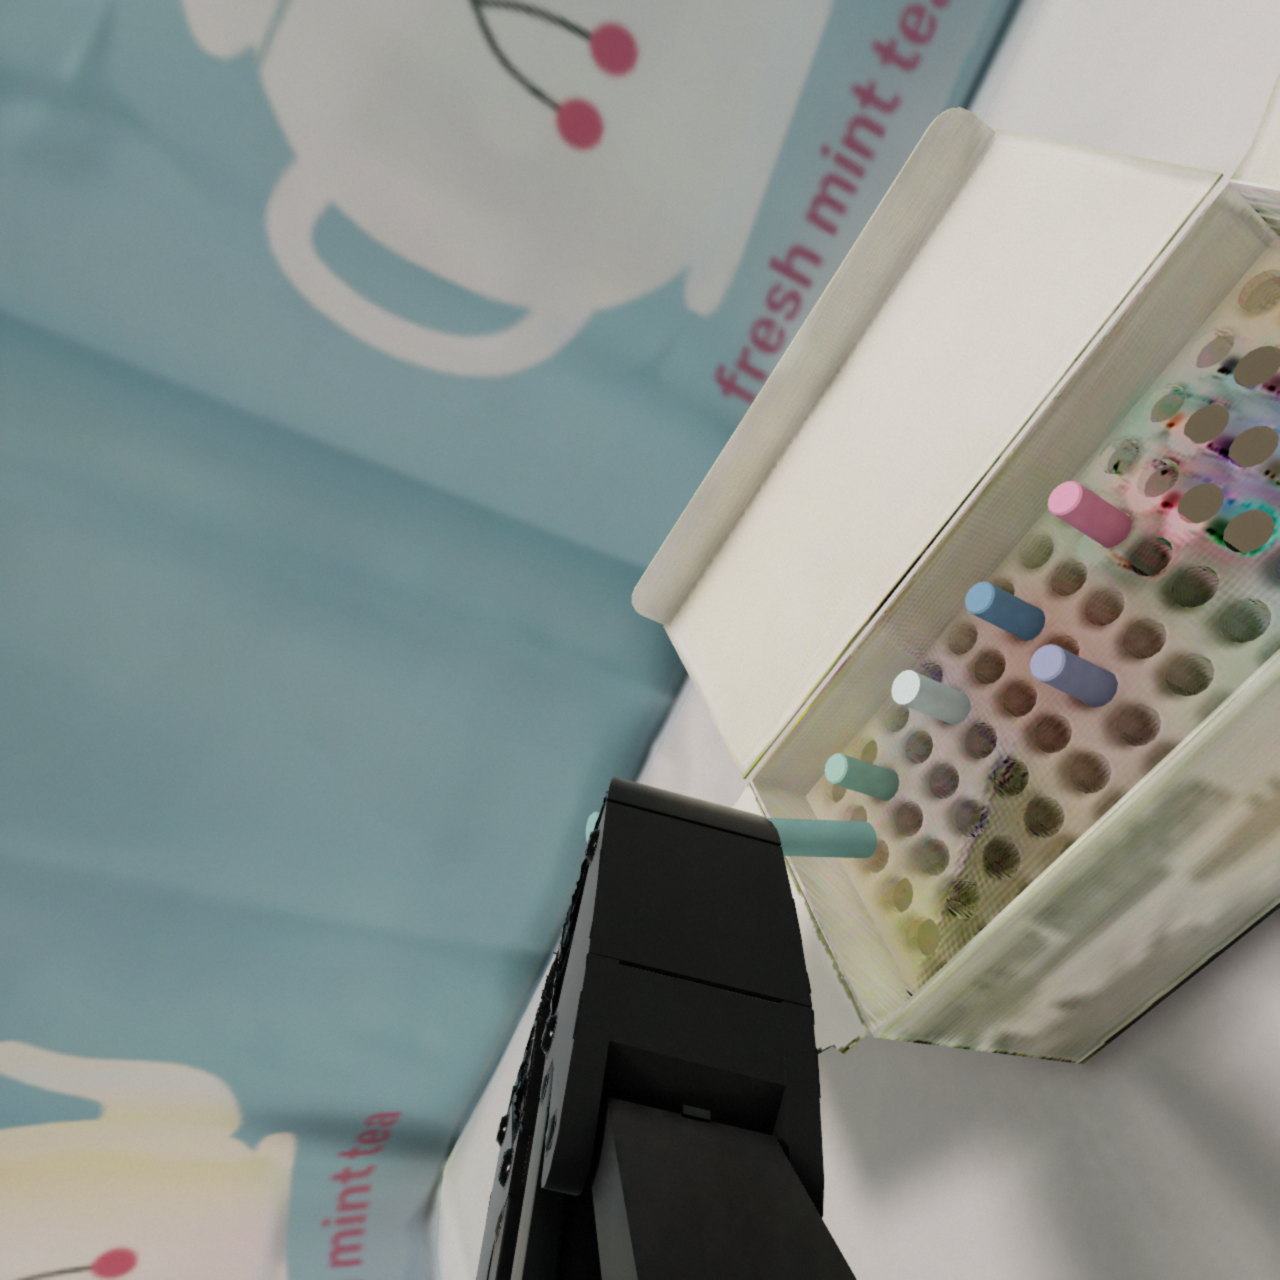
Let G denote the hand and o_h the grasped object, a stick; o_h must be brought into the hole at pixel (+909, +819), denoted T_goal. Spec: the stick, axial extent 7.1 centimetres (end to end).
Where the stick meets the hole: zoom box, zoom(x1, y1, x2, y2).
zoom(770, 720, 1010, 960)
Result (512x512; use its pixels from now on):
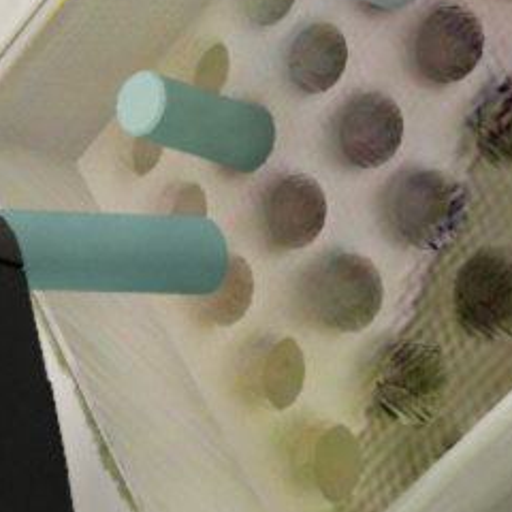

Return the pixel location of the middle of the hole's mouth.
(296, 211)

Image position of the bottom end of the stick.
(202, 255)

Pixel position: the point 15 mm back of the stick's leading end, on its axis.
(93, 252)

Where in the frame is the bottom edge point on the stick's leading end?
(198, 294)

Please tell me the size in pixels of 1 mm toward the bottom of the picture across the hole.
8.6

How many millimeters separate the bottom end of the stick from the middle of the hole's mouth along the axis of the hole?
15 mm

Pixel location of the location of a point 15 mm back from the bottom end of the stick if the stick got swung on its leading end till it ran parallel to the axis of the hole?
(103, 228)

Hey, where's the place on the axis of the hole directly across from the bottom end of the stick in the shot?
(205, 183)

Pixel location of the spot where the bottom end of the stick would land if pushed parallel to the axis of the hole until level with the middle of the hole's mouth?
(294, 281)

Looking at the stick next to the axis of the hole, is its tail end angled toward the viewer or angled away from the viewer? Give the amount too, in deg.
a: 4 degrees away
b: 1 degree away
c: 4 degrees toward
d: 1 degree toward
a

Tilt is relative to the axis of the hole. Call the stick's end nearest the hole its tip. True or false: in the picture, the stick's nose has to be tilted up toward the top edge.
False

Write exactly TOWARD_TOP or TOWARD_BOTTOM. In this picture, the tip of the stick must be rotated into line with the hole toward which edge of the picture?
TOWARD_BOTTOM

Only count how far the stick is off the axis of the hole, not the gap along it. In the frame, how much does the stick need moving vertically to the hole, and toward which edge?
8 mm, toward the top edge

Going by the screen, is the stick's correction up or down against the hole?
The correction is up on the screen.

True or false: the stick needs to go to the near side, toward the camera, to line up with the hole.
False
